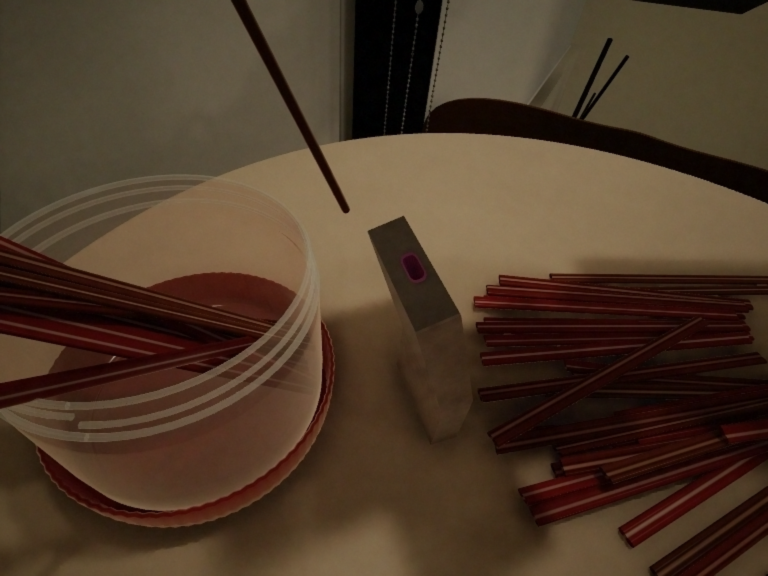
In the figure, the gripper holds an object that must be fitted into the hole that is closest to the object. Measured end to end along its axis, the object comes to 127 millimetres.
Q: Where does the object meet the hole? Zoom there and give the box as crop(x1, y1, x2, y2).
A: crop(240, 40, 490, 290)
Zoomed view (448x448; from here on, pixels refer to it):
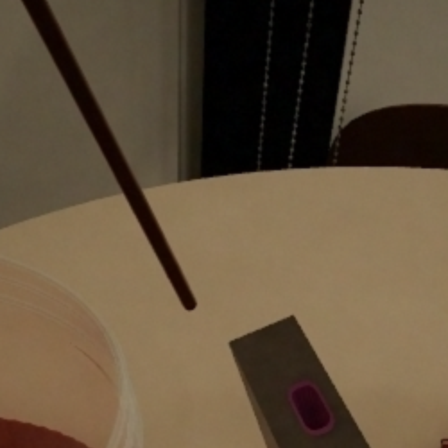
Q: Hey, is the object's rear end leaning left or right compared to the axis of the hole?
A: Left
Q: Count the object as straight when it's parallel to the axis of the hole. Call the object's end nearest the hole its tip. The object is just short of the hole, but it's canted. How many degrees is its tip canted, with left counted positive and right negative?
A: -4.2°
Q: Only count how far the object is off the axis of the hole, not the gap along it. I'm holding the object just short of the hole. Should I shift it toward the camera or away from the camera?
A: I should shift it toward the camera.
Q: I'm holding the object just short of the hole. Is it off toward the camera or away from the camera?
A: It's off away from the camera.
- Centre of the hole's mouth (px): (310, 407)
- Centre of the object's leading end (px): (185, 293)
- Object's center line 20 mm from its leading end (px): (106, 140)
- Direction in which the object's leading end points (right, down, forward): [0.29, 0.55, 0.78]
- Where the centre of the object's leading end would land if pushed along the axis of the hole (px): (232, 410)
